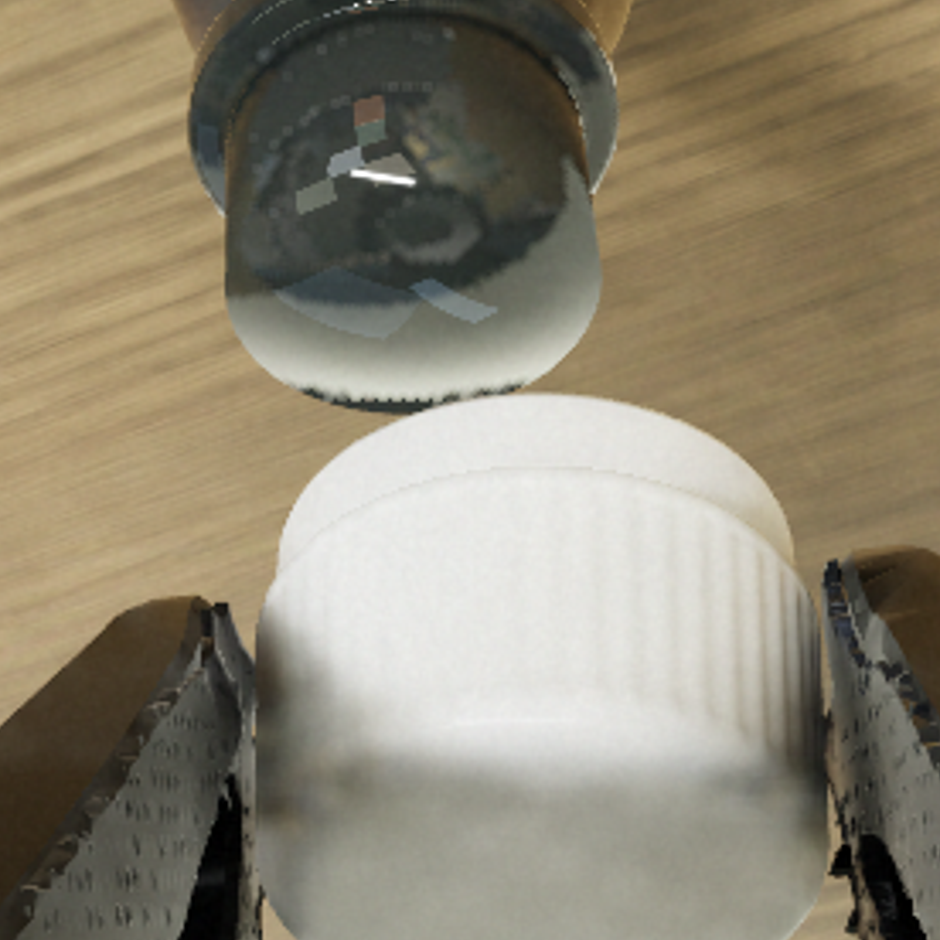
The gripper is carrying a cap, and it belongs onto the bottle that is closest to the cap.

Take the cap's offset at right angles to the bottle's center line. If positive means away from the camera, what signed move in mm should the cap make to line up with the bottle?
+2 mm
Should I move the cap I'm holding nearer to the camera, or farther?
I should move it farther.
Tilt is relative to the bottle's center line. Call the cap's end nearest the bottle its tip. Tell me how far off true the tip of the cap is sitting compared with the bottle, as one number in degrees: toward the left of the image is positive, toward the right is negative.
-3°
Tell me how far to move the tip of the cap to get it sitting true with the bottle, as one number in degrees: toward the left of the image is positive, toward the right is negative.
3°
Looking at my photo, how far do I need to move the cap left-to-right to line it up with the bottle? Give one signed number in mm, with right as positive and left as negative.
-6 mm
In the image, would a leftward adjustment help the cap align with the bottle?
Yes
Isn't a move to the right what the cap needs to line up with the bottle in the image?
No
